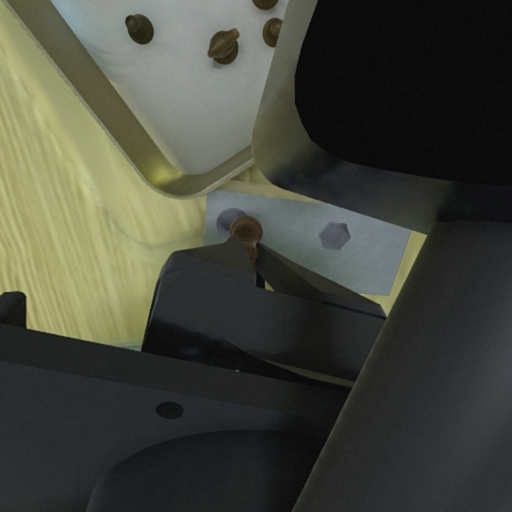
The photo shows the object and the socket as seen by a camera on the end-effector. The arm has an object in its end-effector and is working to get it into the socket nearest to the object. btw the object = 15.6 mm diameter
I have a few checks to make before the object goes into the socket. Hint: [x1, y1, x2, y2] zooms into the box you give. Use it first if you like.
[170, 140, 290, 260]
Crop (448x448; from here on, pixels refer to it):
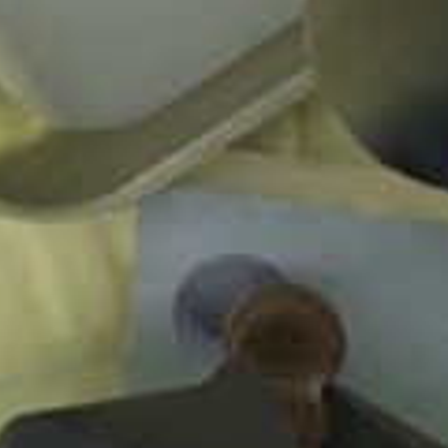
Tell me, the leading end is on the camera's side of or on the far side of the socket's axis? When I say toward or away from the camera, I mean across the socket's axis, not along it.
Camera's side
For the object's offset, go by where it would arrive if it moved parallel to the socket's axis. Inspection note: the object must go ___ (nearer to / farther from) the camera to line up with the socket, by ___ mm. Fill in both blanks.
Farther from, 9 mm
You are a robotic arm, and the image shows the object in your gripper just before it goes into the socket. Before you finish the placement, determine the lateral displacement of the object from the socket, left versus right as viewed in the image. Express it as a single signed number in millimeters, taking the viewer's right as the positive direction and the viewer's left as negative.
+7 mm
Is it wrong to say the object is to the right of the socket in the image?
No
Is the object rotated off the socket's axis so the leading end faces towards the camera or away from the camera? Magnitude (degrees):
Towards, 8°
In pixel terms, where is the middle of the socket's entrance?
[236, 315]
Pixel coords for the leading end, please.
[285, 335]
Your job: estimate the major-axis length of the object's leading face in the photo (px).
122 px
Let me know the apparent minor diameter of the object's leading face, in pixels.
107 px
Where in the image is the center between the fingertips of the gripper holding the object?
[272, 418]
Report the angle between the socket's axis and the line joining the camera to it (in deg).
19°
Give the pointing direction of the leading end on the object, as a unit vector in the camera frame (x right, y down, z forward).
[-0.02, -0.53, 0.84]
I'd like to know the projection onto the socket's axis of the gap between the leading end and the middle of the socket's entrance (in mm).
35 mm
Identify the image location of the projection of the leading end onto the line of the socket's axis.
[230, 402]
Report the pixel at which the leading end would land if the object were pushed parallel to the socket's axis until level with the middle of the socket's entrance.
[282, 258]
